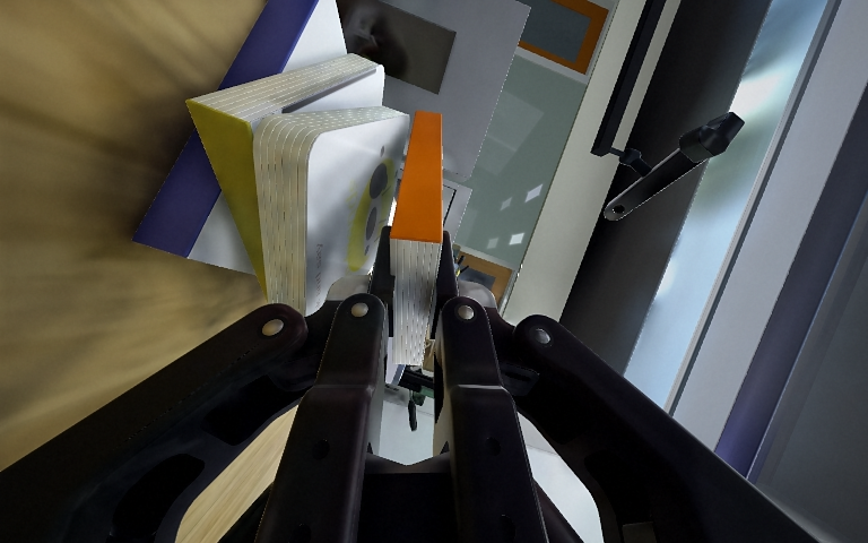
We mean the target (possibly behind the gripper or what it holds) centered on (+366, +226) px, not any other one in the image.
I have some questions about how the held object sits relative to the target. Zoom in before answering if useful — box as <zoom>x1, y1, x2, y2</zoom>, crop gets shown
<zoom>160, 0, 640, 480</zoom>
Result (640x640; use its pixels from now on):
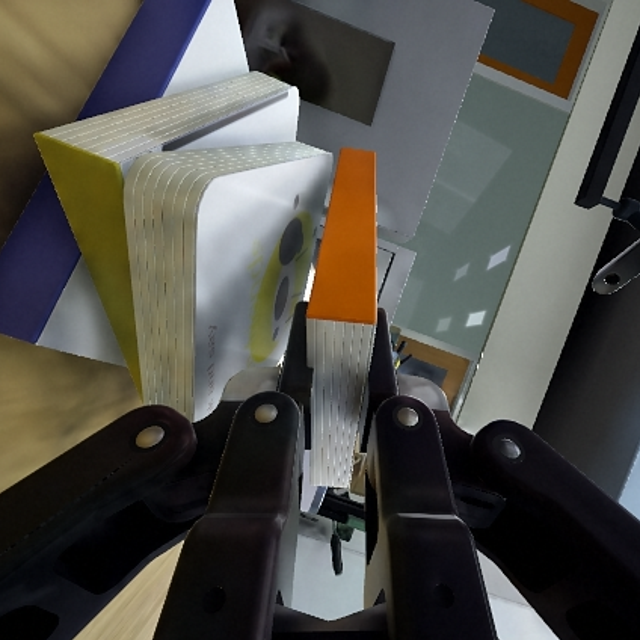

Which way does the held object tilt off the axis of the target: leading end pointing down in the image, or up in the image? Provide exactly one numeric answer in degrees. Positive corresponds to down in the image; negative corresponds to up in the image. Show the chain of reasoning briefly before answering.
Leading end at [323, 318]
10 mm back along its center line: [349, 321]
If it were straight, that would be at [348, 327]
The difference has a component of 6.2 px up in the image
At about 2.59 px/mm, that's 6.2 / 2.59 = 2.4 mm
Its back end leans asin(2.4 / 10) = 14° that way, so its leading end points down in the image
=> 14

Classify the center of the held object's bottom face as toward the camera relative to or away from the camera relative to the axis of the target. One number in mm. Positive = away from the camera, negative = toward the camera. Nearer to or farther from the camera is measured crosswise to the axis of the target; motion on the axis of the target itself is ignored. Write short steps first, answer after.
Leading end at [323, 318], target at [274, 302]
Gap along the axis ≈ 16.7 mm
Pushed straight on, it lands at [282, 304]
Its miss has a component of 7.8 px away from the camera
Scale that way ≈ 0.65 px/mm
Offset = 7.8 / 0.65 = 12.0 mm
=> 12.0

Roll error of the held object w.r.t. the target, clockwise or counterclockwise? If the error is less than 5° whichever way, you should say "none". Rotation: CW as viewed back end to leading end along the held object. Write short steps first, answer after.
Across its leading end, its midline runs from [323, 388] to [324, 201]
Matched to the target, that would run from [321, 403] to [327, 191]
So it's rolled about 12° counterclockwise
=> Counterclockwise

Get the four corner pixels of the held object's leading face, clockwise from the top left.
[337, 146], [331, 320], [309, 491], [298, 314]

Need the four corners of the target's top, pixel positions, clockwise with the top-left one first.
[197, 182], [335, 150], [296, 334], [195, 498]

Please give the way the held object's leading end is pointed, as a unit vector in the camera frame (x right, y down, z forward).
[-0.99, -0.08, -0.06]

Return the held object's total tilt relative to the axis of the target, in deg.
14
